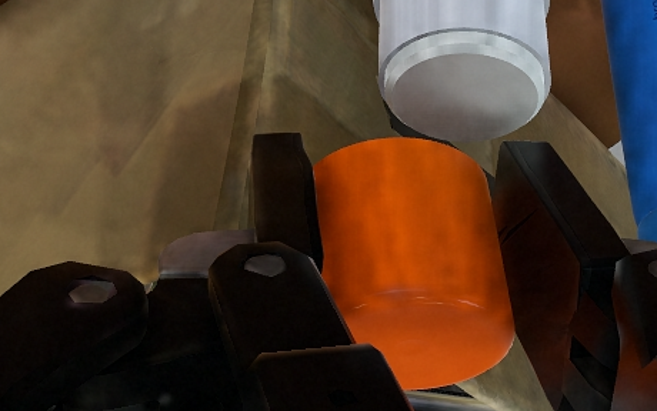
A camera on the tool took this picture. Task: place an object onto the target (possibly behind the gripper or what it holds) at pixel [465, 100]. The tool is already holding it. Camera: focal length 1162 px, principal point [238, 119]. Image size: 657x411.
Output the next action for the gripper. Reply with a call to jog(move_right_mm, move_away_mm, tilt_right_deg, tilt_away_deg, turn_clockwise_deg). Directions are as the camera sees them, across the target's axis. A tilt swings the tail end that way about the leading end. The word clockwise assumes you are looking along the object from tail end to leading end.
jog(10.5, -8.4, -6, 1, 0)
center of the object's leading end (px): [391, 193]
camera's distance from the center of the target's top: 17.1 cm
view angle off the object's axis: 55 degrees
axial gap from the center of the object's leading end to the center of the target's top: 11 mm
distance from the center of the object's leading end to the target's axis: 13 mm
